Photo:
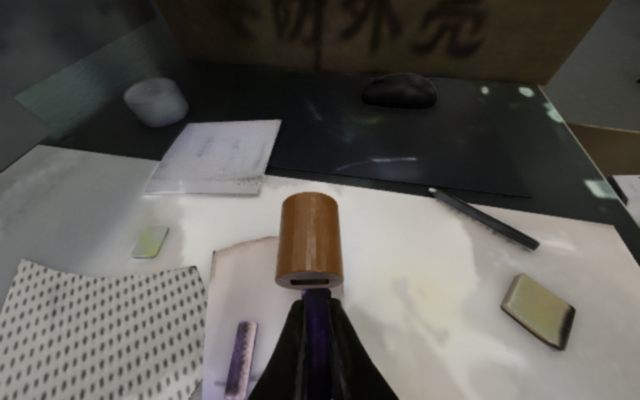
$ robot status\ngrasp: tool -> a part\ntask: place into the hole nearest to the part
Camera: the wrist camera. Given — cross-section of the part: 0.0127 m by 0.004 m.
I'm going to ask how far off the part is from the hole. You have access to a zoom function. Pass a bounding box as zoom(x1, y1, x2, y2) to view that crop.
zoom(230, 190, 440, 400)
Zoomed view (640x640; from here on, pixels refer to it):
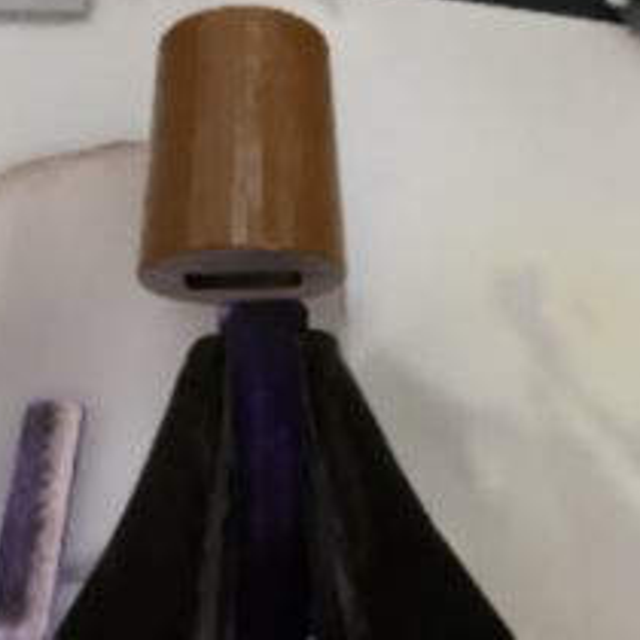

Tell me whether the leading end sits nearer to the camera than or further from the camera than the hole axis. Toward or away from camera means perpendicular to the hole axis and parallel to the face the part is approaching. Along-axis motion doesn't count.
Nearer

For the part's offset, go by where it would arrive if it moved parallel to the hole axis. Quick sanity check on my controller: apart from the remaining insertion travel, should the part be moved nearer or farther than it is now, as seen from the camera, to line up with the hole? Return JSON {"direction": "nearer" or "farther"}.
{"direction": "farther"}

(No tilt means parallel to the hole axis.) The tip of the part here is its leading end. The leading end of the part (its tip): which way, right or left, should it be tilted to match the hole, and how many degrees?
Right, 1.5°

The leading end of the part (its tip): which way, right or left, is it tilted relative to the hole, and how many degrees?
Left, 1.5°

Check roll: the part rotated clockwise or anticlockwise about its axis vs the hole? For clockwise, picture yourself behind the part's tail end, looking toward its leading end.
Clockwise

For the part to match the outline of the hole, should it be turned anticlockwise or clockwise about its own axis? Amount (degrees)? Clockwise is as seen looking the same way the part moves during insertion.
Anticlockwise, 7.2°

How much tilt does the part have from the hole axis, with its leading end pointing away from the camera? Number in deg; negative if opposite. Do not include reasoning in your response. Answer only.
-15.7

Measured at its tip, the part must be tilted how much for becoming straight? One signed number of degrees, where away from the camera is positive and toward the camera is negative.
+15.7°

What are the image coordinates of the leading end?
[262, 299]

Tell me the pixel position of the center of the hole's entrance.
[243, 281]

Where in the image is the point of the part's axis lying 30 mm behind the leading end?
[270, 551]

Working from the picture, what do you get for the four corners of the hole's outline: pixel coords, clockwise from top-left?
[181, 273], [302, 271], [300, 287], [187, 289]

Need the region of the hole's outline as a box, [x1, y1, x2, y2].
[181, 271, 302, 289]

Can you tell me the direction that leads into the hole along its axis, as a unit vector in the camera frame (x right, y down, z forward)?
[-0.02, -0.82, 0.58]

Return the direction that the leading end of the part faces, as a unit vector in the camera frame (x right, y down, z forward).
[-0.04, -0.94, 0.34]

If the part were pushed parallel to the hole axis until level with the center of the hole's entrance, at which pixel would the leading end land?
[262, 273]

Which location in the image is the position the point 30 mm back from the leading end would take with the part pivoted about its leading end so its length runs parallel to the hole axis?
[265, 568]
